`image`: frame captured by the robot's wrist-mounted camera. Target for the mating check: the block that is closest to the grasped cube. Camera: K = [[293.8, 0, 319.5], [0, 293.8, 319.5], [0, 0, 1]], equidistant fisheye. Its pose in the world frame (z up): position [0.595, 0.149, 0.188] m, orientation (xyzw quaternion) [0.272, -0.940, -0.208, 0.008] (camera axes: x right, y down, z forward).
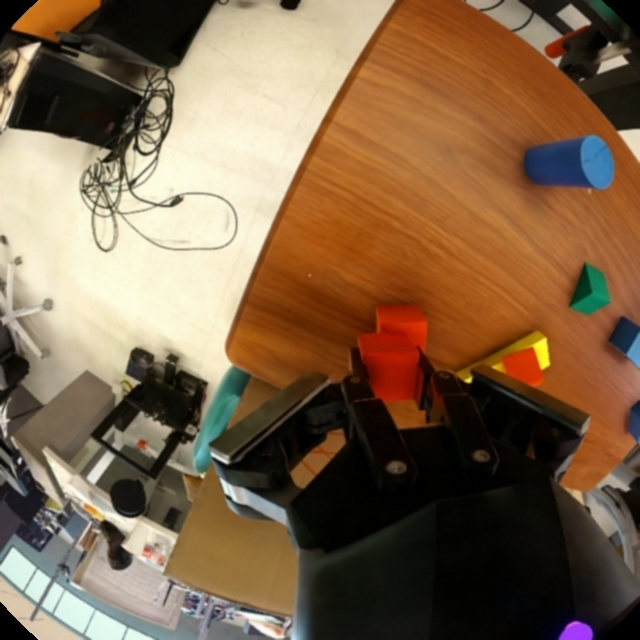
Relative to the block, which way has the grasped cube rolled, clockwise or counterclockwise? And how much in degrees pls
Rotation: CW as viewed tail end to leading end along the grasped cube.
Clockwise, 1 degree
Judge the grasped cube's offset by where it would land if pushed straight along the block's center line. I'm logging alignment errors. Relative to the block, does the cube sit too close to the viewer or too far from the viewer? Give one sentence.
It sits too far from the viewer.
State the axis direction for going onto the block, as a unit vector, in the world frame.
[0.00, 0.00, -1.00]
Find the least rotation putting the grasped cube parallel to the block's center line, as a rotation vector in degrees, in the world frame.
[-7, 0, 0]
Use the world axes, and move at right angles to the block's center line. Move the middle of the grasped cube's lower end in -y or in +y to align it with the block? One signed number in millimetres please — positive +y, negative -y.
-11.6
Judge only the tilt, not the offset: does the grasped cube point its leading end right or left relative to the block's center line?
Left
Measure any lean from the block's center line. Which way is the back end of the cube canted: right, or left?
It's canted right.
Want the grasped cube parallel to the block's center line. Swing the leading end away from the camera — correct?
No
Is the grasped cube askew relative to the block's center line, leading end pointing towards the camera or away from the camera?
Away
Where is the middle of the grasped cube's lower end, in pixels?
(382, 354)
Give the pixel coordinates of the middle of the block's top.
(403, 344)
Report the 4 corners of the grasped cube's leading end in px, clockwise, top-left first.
(357, 333), (406, 331), (404, 373), (358, 376)
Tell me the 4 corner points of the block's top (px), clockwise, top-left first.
(380, 323), (427, 321), (423, 364), (379, 366)
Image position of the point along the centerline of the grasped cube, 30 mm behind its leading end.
(390, 378)
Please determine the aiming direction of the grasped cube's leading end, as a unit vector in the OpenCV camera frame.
[0.04, -0.30, 0.95]
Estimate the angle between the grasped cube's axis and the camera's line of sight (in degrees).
26 degrees
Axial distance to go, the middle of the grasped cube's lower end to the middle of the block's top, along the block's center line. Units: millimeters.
3.0 mm
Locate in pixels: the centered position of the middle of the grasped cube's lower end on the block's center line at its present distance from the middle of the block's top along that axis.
(404, 347)
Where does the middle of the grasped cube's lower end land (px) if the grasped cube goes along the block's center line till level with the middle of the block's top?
(381, 352)
